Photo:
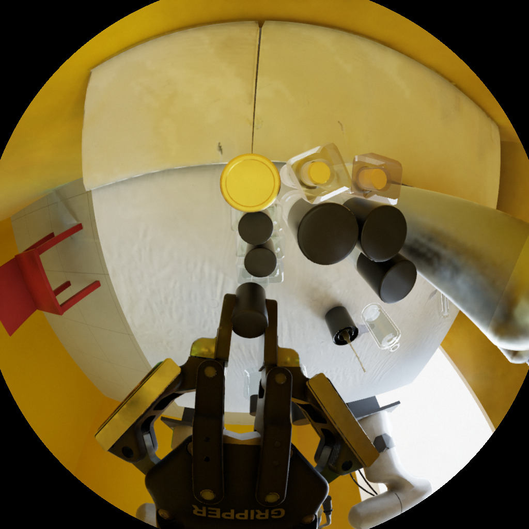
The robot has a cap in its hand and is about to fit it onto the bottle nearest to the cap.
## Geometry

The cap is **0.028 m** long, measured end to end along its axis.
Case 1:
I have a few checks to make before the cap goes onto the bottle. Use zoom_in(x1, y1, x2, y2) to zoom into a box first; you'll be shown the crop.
zoom_in(200, 260, 300, 360)
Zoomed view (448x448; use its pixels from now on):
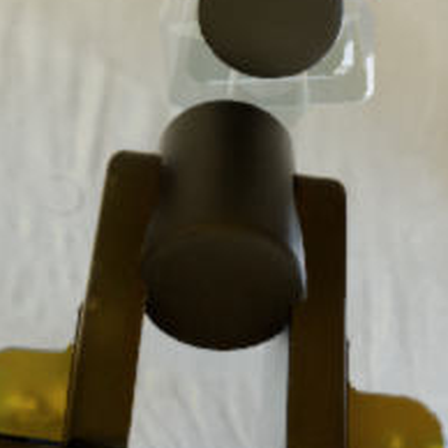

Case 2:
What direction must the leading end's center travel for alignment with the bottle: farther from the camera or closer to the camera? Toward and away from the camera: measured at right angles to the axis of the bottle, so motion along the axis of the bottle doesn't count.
Farther

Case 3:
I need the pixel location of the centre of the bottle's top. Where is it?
(268, 99)

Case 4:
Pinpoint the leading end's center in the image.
(226, 160)

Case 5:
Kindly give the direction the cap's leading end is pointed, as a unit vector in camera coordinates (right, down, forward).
[-0.04, -0.41, 0.91]

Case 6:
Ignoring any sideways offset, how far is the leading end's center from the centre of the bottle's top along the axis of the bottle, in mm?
18 mm

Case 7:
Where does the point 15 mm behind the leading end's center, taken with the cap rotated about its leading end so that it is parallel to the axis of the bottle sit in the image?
(221, 228)

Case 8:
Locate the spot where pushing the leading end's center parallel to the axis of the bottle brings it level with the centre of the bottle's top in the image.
(230, 94)
